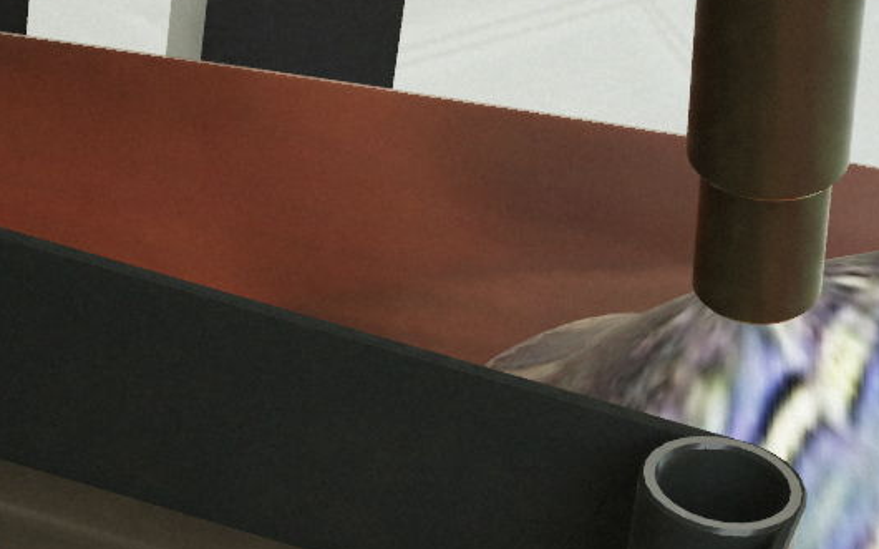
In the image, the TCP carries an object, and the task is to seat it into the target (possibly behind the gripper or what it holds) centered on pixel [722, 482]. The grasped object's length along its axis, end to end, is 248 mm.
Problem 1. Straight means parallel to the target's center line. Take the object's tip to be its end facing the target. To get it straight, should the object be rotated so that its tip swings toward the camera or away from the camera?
Toward the camera
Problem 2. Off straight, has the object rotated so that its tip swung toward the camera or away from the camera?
Away from the camera
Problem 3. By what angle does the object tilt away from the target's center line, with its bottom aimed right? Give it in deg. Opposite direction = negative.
5.6
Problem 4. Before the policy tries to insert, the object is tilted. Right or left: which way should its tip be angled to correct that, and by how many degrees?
Left, 5.6 degrees
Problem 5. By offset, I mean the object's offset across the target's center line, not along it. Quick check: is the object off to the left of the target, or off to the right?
It's off to the left.
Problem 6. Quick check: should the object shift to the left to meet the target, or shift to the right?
It should shift to the right.
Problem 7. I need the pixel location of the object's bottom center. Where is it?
(756, 288)
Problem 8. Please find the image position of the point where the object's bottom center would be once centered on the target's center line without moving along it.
(757, 317)
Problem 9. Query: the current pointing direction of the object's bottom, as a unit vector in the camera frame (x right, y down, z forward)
[-0.05, 0.76, 0.65]
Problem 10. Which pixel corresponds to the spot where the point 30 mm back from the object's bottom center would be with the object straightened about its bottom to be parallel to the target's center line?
(808, 36)
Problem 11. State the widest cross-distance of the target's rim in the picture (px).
130 px
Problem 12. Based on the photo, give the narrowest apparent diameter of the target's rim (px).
73 px
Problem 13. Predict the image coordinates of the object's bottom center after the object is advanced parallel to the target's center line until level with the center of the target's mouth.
(721, 452)
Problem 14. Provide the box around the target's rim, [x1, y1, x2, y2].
[658, 444, 787, 521]
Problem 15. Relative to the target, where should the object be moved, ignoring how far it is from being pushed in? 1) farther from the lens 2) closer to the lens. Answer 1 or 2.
2
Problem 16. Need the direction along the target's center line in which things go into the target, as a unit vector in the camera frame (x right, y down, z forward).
[-0.16, 0.81, 0.56]
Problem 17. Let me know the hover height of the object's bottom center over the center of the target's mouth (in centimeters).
2.11 cm
